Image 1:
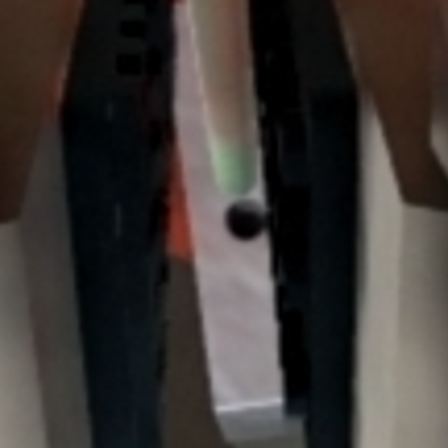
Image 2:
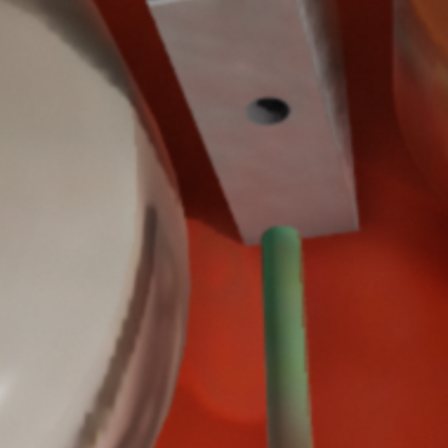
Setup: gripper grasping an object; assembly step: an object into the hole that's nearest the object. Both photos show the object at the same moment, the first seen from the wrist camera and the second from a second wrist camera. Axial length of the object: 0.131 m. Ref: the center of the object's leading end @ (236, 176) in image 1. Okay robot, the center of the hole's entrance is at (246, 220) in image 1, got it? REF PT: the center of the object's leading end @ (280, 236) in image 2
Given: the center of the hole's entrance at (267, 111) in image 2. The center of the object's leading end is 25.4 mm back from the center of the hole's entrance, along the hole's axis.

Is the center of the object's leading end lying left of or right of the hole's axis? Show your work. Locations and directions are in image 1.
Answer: Leading end at (236, 176), hole at (246, 220)
Gap along the axis ≈ 25.4 mm
Pushed straight in, it lands at (240, 217)
Its miss has a component of 5.4 px left
Scale that way ≈ 5.72 px/mm
Offset = 5.4 / 5.72 = 0.9 mm
So: left
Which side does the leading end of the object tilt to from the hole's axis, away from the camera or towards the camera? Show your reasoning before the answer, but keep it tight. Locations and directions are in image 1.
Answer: Leading end at (236, 176)
50 mm back along its center line: (227, 88)
If it were straight, that would be at (224, 58)
The difference has a component of 29.5 px towards the camera
At about 7.64 px/mm, that's 29.5 / 7.64 = 3.9 mm
Its back end leans asin(3.9 / 50) = 4° that way, so its leading end points away from the camera
So: away
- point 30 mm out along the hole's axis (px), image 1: (241, 170)
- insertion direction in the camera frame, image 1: [0.05, 0.30, 0.95]
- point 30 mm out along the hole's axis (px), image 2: (275, 260)
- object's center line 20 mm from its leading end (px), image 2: (285, 339)
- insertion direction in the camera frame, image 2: [-0.02, -0.86, 0.51]
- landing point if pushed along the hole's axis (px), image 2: (273, 112)
